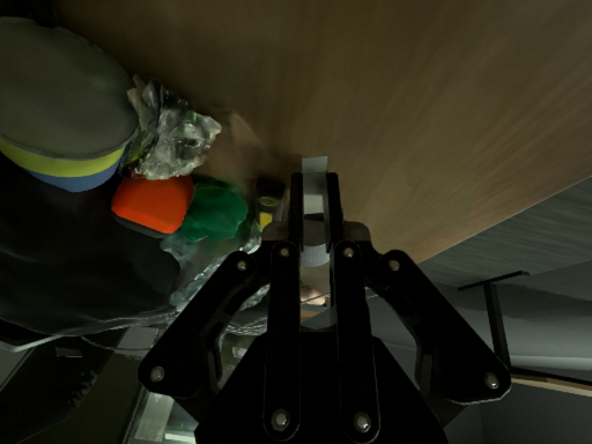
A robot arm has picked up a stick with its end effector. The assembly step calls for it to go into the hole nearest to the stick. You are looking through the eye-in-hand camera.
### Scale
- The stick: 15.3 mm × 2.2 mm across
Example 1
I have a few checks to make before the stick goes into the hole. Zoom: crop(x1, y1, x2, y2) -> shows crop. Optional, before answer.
crop(240, 130, 360, 250)
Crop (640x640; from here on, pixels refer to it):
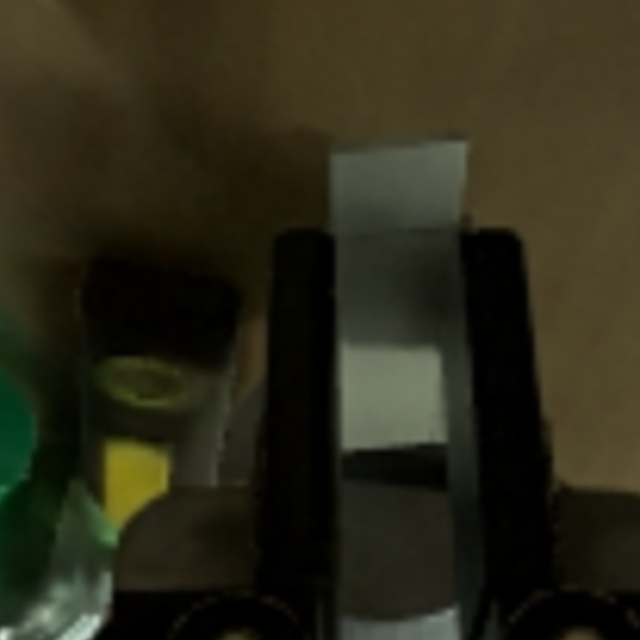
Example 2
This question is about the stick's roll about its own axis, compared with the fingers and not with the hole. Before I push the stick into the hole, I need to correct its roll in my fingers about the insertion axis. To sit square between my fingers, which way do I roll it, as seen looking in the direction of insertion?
Clockwise
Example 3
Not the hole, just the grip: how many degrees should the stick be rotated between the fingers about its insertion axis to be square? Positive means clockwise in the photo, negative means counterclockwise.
6°
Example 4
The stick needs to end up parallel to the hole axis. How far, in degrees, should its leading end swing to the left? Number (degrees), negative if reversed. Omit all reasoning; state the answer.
-1
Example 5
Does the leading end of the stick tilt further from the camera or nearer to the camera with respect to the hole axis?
further
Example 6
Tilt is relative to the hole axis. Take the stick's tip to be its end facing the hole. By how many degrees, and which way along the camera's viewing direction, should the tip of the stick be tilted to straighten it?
2° toward the camera
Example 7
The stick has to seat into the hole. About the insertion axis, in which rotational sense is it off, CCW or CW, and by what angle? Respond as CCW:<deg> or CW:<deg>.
CCW:14
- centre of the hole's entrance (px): (384, 469)
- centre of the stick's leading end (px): (383, 441)
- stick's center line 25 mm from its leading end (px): (389, 332)
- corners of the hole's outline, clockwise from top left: (317, 447), (456, 462), (452, 491), (313, 476)
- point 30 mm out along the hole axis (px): (388, 334)
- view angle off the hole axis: 28°
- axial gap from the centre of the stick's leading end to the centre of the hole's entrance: 0.4 cm
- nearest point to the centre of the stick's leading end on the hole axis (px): (384, 455)
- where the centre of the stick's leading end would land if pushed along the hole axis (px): (382, 456)
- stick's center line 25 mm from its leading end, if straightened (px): (385, 326)
